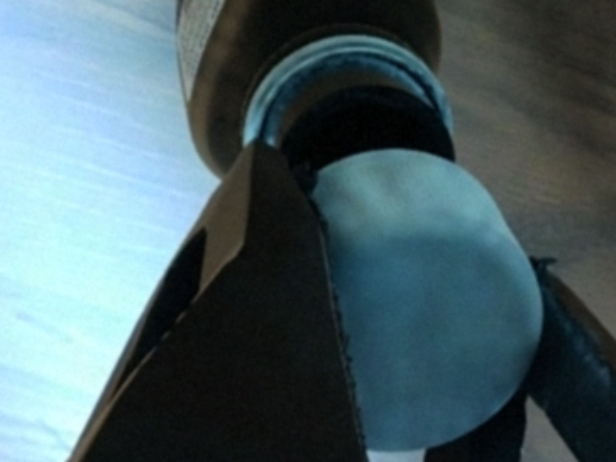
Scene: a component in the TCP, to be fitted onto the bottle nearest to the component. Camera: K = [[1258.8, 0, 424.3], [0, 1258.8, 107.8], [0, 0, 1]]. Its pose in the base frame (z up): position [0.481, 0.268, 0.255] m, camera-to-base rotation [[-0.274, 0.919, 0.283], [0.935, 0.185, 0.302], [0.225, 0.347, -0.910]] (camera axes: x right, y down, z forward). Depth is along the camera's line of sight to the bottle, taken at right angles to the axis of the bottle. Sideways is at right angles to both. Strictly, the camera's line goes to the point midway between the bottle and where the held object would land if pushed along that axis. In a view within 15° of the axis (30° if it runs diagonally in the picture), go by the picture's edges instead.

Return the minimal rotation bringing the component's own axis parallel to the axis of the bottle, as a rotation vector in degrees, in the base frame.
[1, 0, 0]
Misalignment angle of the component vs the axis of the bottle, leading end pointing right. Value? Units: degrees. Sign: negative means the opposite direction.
-0.3
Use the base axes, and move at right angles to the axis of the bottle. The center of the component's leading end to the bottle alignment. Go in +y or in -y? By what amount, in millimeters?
2 mm +y
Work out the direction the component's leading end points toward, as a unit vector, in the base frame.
[0.00, -0.01, -1.00]
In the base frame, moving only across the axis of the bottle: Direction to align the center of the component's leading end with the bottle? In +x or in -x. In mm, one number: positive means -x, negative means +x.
2
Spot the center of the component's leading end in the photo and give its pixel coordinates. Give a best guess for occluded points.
x=382, y=268
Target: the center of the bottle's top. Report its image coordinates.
x=366, y=174
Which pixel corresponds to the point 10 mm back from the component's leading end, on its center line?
x=401, y=312
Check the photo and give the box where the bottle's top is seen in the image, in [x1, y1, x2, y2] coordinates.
[273, 86, 456, 257]
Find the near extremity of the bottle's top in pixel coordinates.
x=331, y=94
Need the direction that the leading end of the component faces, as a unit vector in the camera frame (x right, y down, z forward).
[-0.23, -0.35, 0.91]
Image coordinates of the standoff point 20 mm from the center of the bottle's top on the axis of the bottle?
x=397, y=242
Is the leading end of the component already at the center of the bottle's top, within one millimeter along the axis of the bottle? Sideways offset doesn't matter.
No
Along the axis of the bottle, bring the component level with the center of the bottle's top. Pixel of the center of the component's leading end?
x=348, y=186
